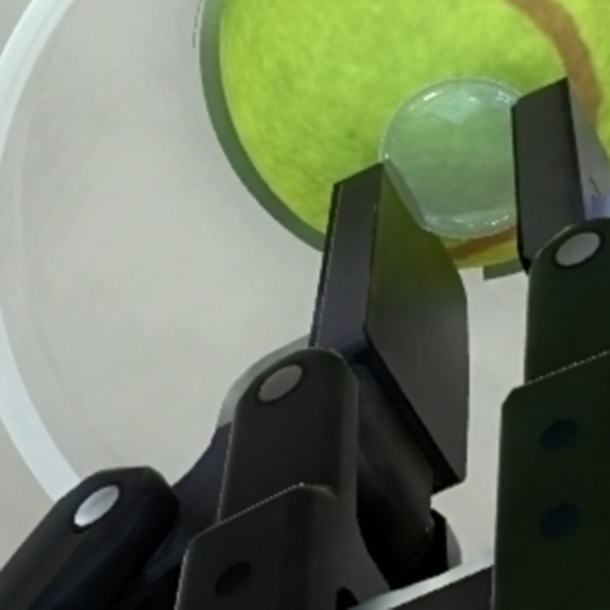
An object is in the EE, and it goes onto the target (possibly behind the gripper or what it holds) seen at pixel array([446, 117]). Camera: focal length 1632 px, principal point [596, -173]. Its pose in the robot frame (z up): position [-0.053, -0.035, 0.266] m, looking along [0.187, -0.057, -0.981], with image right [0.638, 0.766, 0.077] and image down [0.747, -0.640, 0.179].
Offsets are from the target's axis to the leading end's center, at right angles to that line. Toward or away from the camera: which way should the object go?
Toward the camera

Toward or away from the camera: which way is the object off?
Away from the camera

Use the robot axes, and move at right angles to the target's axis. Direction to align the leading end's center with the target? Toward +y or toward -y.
-y

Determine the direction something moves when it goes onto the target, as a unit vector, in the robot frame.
[0.00, 0.00, -1.00]

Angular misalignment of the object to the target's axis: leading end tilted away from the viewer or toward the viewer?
toward

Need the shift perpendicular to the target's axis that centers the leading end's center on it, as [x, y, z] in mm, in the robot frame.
[-3.0, -0.8, 0.0]

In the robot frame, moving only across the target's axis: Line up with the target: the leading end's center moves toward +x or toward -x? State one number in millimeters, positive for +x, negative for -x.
-3.0

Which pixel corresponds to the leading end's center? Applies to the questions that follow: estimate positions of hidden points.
[466, 146]

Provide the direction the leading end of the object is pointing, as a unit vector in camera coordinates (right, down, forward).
[-0.07, -0.28, 0.96]

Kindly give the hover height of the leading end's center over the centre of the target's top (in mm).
5.7

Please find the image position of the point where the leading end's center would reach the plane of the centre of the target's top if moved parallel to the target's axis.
[466, 129]

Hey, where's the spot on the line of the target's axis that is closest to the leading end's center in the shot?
[445, 133]
